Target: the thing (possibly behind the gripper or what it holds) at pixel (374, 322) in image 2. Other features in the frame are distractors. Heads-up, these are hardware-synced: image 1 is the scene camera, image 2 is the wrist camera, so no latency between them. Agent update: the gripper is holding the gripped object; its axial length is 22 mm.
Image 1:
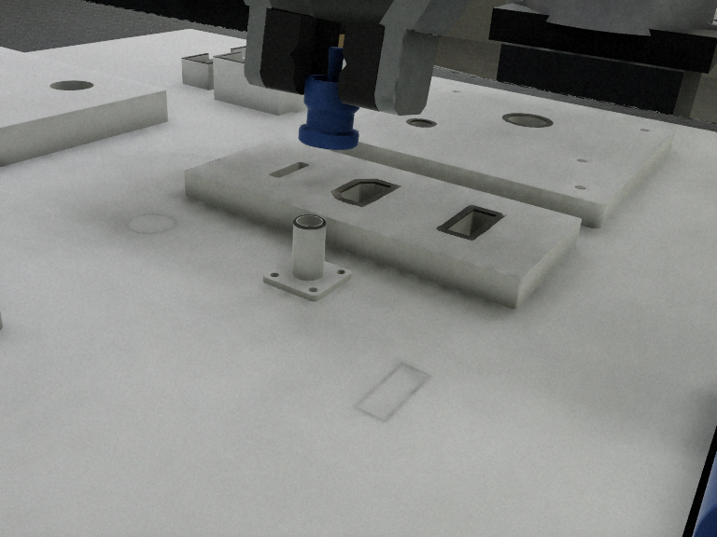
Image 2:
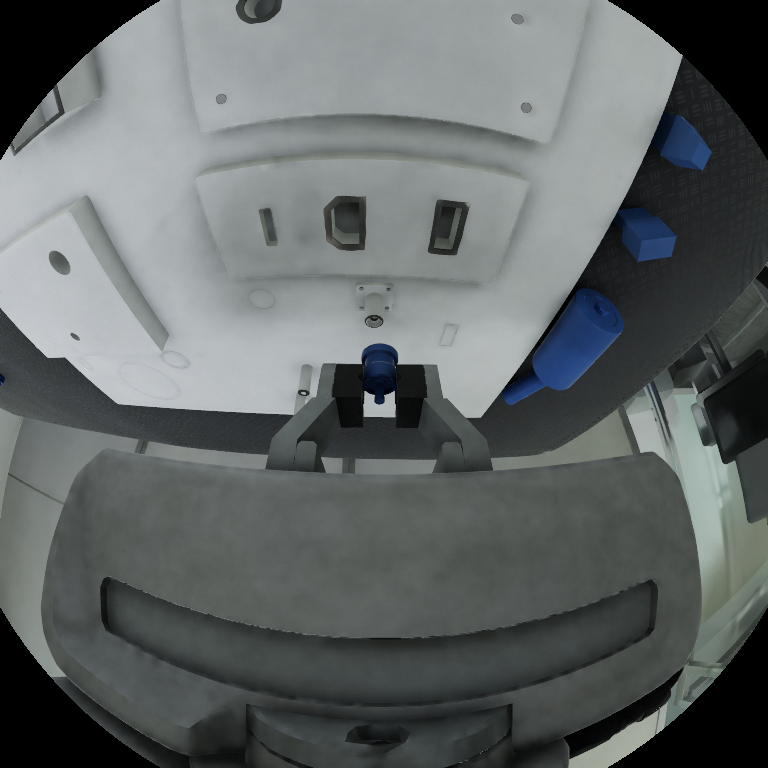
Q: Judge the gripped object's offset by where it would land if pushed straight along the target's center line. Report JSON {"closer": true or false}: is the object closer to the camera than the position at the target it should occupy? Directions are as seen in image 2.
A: {"closer": true}
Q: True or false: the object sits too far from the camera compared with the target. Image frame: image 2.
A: False
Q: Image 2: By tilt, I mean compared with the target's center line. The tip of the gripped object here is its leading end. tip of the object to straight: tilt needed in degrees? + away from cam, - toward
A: -6°
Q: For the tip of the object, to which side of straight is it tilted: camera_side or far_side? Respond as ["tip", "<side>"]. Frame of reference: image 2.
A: ["tip", "far_side"]
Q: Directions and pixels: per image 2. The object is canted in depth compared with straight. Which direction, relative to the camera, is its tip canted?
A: Away from the camera
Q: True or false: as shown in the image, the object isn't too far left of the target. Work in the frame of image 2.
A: True
